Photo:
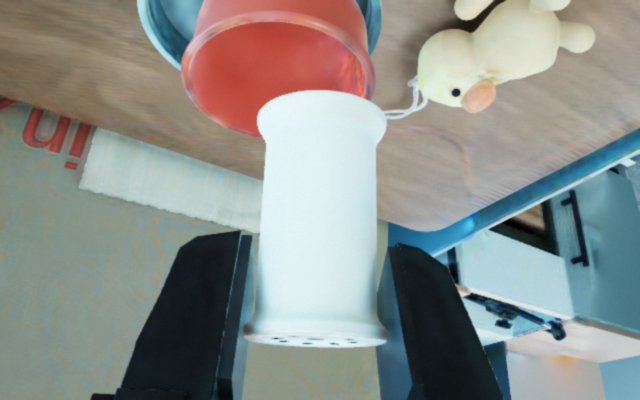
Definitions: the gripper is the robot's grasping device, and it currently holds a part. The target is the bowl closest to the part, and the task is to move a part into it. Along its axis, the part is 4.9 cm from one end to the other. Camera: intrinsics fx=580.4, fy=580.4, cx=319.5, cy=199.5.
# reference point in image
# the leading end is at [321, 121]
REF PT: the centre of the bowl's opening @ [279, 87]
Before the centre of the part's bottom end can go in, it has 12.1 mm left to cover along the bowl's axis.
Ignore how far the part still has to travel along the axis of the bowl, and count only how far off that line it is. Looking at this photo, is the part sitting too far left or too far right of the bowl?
It's sitting too far right.

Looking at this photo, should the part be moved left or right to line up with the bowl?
It should be moved left.

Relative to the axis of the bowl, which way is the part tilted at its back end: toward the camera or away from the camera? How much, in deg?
Away, 9 deg

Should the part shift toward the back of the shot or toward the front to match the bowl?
Toward the back

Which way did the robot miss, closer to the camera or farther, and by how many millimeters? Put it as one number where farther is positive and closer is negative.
-3.8 mm

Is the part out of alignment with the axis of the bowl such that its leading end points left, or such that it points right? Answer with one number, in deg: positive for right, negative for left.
0
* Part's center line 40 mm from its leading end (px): [316, 296]
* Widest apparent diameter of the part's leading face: 129 px
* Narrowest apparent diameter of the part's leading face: 58 px
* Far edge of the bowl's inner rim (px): [279, 137]
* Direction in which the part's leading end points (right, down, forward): [0.03, -0.95, 0.32]
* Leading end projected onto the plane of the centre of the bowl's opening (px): [323, 80]
